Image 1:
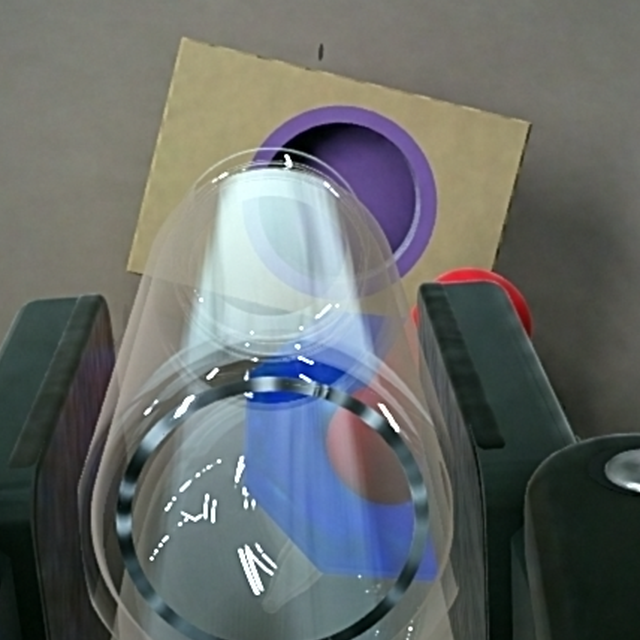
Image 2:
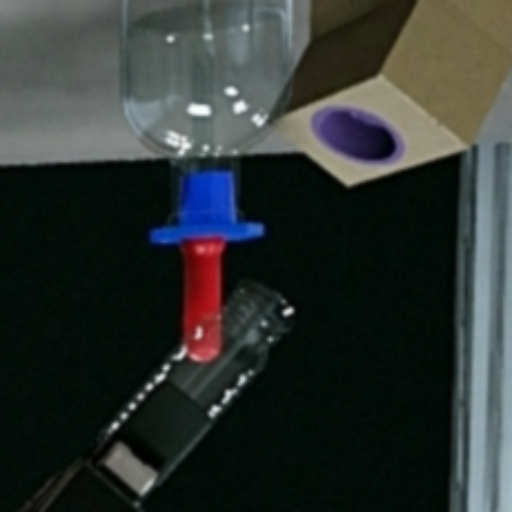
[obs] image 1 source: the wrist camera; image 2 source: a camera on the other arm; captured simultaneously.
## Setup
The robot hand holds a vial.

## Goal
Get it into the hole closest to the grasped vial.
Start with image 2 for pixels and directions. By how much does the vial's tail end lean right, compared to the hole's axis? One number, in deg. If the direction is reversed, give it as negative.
-13
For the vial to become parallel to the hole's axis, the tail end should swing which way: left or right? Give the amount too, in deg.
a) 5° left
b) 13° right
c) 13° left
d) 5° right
b
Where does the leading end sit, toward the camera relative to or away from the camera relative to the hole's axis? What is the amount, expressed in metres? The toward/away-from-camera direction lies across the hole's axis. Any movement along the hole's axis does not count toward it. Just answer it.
Toward, 0.0081 m
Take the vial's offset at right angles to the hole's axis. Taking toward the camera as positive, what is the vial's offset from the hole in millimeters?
8.1 mm
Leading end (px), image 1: [270, 241]
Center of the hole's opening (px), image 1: [339, 203]
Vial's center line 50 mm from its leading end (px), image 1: [271, 405]
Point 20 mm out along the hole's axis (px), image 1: [338, 207]
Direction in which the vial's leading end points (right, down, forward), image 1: [-0.01, -0.27, 0.96]
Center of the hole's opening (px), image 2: [356, 136]
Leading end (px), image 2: [267, 302]
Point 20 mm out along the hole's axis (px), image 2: [331, 183]
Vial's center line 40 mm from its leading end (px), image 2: [191, 388]
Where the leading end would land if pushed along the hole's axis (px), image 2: [362, 125]
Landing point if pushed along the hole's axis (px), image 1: [294, 214]
